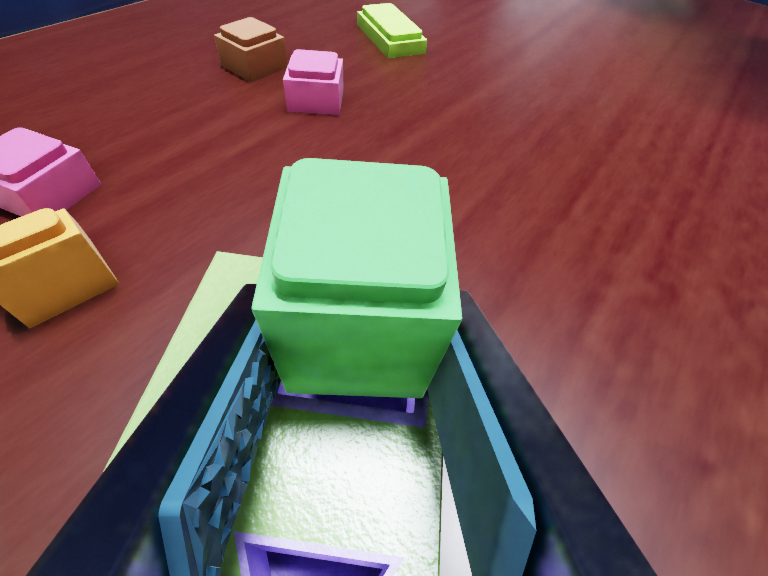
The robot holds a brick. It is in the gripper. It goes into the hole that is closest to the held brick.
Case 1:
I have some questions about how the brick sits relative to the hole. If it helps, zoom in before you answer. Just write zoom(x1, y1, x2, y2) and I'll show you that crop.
zoom(160, 70, 580, 490)
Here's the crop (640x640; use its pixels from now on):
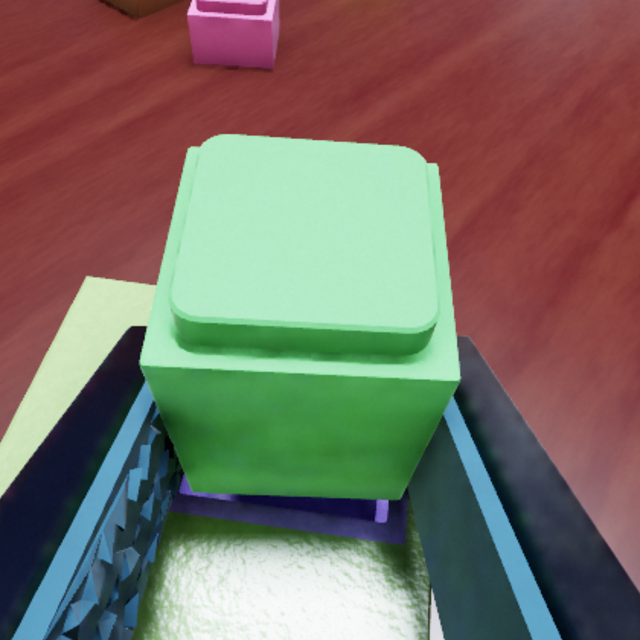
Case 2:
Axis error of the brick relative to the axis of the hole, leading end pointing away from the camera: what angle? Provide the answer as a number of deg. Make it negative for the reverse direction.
4
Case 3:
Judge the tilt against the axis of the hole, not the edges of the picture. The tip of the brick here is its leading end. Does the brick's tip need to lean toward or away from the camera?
It needs to lean toward the camera.
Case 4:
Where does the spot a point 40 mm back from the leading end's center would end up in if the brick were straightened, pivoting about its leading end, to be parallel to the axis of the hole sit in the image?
[306, 221]
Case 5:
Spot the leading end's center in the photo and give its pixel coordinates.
[302, 402]
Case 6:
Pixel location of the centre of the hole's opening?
[299, 416]
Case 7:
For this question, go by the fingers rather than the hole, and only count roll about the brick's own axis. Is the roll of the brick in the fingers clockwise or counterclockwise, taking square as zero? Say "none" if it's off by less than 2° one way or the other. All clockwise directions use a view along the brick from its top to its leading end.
none
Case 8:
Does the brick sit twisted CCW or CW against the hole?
It sits twisted 6° CCW.
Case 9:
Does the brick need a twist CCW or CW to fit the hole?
It needs a 6° twist CW.
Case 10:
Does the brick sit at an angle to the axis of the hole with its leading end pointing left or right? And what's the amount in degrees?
left, 1°
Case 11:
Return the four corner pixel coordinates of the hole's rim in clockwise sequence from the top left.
[227, 328], [400, 352], [386, 523], [178, 493]
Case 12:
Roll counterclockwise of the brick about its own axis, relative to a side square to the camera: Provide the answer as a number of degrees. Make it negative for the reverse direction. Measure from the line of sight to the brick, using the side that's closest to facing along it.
-1
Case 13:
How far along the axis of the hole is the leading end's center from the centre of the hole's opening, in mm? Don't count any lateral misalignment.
4 mm
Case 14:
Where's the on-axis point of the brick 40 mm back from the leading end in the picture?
[309, 240]
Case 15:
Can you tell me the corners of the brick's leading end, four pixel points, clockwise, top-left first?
[217, 317], [394, 327], [401, 500], [190, 492]
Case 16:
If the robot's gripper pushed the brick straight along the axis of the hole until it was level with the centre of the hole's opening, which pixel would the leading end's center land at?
[302, 413]
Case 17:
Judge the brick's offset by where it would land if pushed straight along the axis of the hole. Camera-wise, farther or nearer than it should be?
Farther
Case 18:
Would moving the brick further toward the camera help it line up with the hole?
Yes
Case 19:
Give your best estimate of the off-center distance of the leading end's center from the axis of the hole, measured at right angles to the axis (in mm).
1 mm
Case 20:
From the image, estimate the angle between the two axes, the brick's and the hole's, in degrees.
4°
